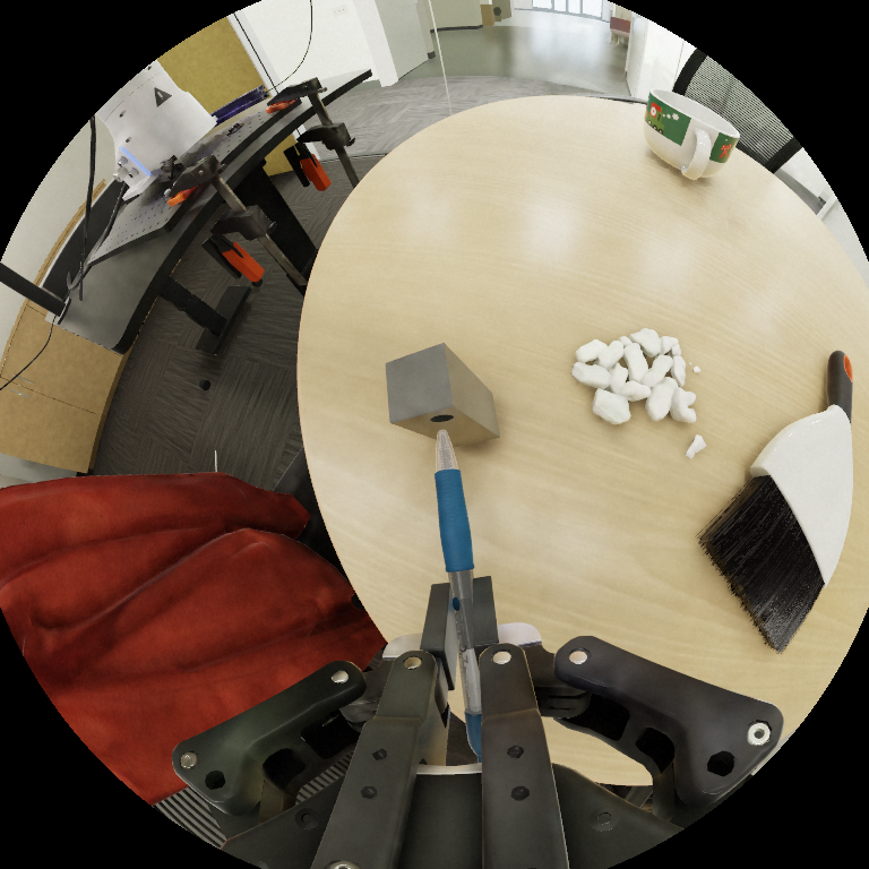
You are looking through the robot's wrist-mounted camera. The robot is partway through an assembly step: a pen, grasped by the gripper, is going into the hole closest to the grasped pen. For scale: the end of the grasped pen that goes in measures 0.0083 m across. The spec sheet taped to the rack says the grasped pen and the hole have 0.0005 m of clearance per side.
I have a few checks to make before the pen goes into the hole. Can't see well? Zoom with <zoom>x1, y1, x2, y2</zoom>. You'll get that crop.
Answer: <zoom>390, 400, 520, 530</zoom>
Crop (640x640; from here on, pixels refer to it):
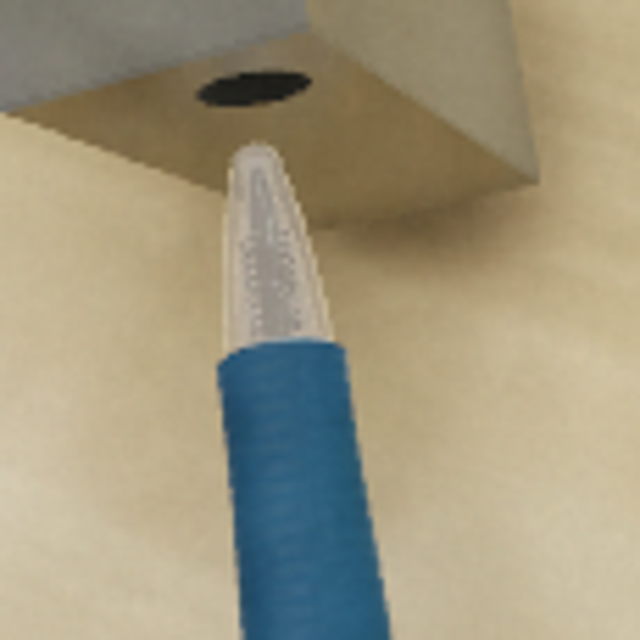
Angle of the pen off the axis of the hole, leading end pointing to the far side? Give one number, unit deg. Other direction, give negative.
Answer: 10
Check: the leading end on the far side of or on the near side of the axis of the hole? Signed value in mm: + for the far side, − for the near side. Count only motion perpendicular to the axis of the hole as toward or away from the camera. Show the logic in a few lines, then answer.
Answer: Leading end at (254, 151), hole at (253, 89)
Gap along the axis ≈ 3.0 mm
Pushed straight in, it lands at (249, 117)
Its miss has a component of 27.8 px to the far side
Scale that way ≈ 3.34 px/mm
Offset = 27.8 / 3.34 = 8.3 mm
So: 8.3
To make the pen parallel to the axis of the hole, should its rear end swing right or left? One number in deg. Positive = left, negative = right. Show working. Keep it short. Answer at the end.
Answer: Leading end at (254, 151)
30 mm back along its center line: (302, 496)
If it were straight, that would be at (298, 504)
The difference has a component of 4.8 px right
At about 12.35 px/mm, that's 4.8 / 12.35 = 0.4 mm
Its rear end leans asin(0.4 / 30) = 1° that way, so its leading end points left
So: 1
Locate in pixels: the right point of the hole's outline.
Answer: (311, 81)
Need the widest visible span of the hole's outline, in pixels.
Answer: 115
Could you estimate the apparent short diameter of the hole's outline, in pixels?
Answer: 33
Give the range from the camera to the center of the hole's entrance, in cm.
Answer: 12.9 cm
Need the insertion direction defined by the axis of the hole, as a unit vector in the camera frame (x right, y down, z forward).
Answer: [-0.12, -0.96, 0.24]
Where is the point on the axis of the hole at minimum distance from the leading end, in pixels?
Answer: (258, 125)
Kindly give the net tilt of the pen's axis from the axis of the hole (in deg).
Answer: 10
